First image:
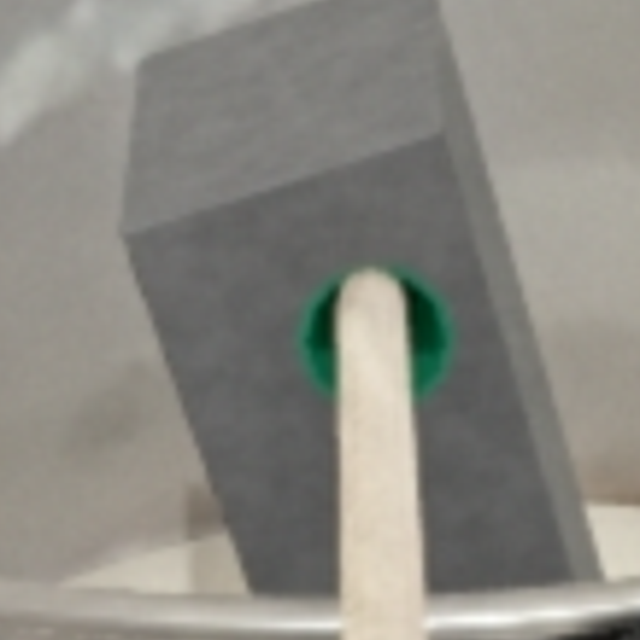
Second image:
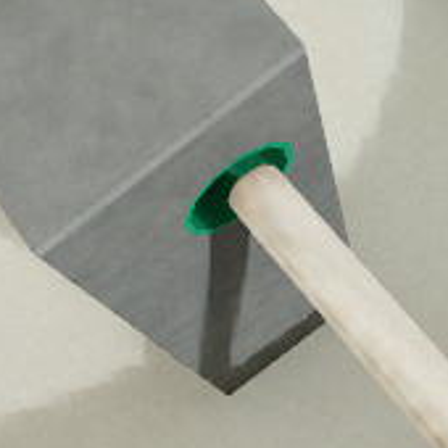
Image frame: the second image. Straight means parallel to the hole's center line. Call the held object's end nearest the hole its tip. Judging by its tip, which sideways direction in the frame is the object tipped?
Left

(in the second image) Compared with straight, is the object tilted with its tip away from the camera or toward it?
It's tilted with its tip away from the camera.

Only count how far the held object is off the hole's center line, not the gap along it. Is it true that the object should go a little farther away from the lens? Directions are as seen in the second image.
Yes
